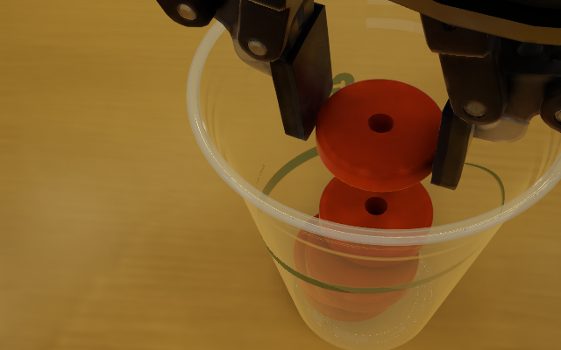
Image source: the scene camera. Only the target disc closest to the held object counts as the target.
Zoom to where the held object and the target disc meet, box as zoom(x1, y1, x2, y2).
zoom(230, 20, 490, 280)
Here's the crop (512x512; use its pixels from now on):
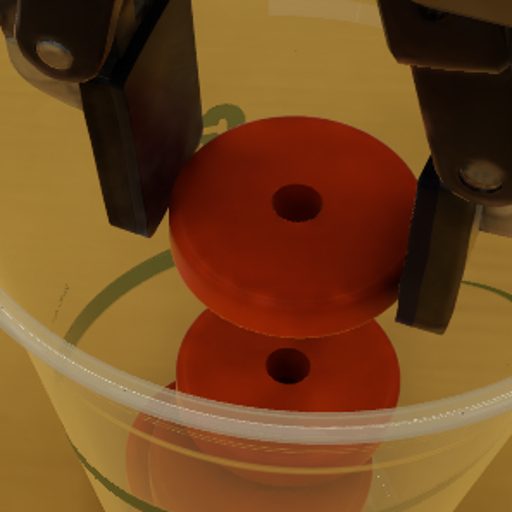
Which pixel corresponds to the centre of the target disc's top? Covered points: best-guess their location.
[288, 365]
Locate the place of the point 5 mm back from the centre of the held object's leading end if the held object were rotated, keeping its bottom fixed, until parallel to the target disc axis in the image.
[295, 220]
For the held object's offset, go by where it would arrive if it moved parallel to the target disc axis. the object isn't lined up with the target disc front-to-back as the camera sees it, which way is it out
back, away from the camera
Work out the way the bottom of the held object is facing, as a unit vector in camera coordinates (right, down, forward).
[0.06, 0.60, 0.80]
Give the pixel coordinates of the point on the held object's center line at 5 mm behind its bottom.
[295, 220]
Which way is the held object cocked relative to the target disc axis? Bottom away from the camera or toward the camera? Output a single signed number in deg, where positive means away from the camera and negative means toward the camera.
1
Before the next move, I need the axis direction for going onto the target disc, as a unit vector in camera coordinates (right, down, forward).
[0.05, 0.61, 0.79]
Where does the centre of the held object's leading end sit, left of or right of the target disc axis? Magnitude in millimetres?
1.1 mm left
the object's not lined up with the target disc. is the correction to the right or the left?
to the right
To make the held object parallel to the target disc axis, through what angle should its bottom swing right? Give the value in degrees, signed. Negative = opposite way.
0
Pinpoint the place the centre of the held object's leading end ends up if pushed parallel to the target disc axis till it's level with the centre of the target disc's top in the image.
[282, 349]
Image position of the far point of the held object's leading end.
[303, 152]
